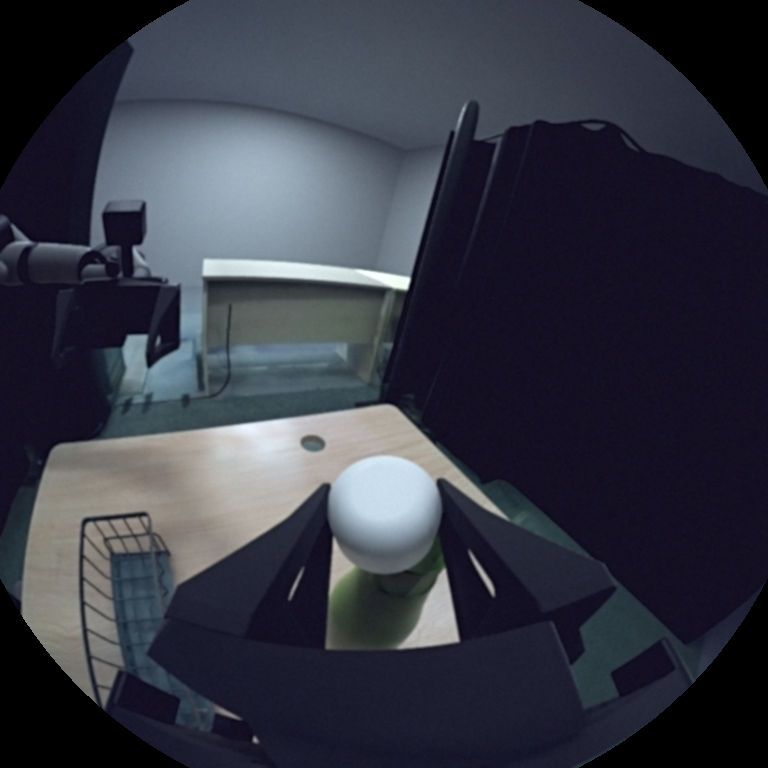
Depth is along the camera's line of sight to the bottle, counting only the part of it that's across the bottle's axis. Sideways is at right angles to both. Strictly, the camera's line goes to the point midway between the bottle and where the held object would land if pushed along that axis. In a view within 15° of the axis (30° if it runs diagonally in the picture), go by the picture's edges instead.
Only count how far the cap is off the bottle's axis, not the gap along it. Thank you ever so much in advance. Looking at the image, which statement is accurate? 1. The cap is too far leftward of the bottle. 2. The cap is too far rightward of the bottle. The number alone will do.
1

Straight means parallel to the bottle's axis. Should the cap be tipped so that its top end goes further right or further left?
right

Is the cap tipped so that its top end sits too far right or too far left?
left

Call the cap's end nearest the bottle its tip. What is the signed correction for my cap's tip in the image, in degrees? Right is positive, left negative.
-8°

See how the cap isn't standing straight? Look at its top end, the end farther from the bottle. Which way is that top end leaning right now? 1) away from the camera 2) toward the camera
2
